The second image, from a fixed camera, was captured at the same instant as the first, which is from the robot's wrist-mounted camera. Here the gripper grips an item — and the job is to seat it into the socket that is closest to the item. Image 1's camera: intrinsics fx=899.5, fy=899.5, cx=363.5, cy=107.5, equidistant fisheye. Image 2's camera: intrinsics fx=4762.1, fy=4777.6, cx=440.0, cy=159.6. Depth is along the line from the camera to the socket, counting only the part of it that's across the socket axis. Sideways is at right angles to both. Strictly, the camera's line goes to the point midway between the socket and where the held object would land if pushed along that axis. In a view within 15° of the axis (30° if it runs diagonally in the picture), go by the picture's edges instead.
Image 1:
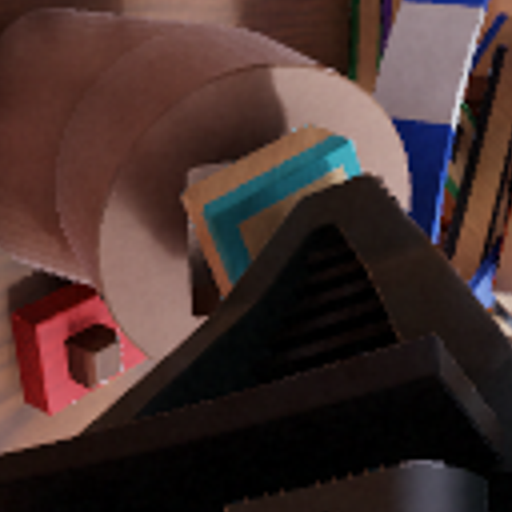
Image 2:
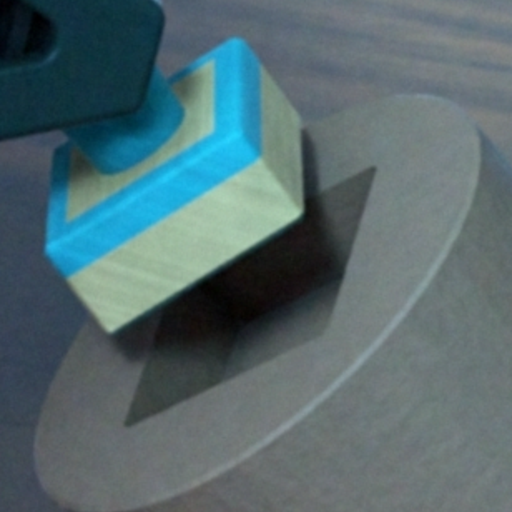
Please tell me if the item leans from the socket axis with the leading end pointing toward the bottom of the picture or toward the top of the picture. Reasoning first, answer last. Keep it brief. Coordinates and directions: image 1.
Leading end at (270, 220)
10 mm back along its center line: (294, 236)
If it were straight, that would be at (292, 240)
The difference has a component of 4.4 px toward the top of the picture
At about 5.13 px/mm, that's 4.4 / 5.13 = 0.9 mm
Its tail end leans asin(0.9 / 10) = 5° that way, so its leading end points toward the bottom of the picture
=> Down
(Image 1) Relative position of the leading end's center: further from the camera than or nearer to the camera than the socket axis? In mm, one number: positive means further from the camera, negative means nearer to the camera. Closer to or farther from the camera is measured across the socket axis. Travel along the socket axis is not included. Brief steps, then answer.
Image 1: leading end at (270, 220), socket at (265, 232)
Image 2: leading end at (208, 228), socket at (251, 296)
Let g be the gap along the axis, d the offset away from image 1's camera, and s the offset downward in image 1
s ≈ -2.6 mm
In image 1 it looks -1.0 mm out along the axis: 0.58 g + 0.82 d + 0.01 s = -1.0
In image 2 it looks 10.5 mm out along the axis: 0.91 g - 0.41 d - 0.04 s = 10.5
Solving: g = 8.3 mm, d = -7.0 mm
=> -7.0
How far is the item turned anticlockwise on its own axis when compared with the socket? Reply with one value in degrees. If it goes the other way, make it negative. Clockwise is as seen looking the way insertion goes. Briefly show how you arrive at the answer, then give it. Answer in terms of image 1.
Across its leading end, its midline runs from (204, 257) to (332, 185)
Matched to the socket, that would run from (199, 235) to (336, 206)
So it's rolled about 18° anticlockwise
=> 18
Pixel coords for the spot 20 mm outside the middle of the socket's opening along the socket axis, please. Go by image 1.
(308, 272)
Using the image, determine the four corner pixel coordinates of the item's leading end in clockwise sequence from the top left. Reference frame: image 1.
(176, 190), (311, 119), (352, 245), (230, 319)
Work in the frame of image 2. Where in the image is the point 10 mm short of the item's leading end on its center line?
(166, 172)
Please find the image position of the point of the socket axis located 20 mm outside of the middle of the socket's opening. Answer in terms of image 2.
(157, 192)
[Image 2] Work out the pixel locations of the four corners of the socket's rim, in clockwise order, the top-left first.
(180, 261), (378, 163), (326, 333), (121, 431)
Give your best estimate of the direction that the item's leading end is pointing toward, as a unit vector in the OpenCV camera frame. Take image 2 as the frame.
[0.55, 0.75, 0.38]
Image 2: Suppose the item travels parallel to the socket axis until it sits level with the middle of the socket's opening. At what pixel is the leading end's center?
(246, 270)
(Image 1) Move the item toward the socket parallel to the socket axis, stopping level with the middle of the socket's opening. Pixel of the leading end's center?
(253, 205)
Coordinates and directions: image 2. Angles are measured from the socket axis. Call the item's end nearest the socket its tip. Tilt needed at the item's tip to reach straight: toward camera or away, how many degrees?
Away, 2°
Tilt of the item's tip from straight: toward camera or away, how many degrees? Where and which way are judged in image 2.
Toward, 2°
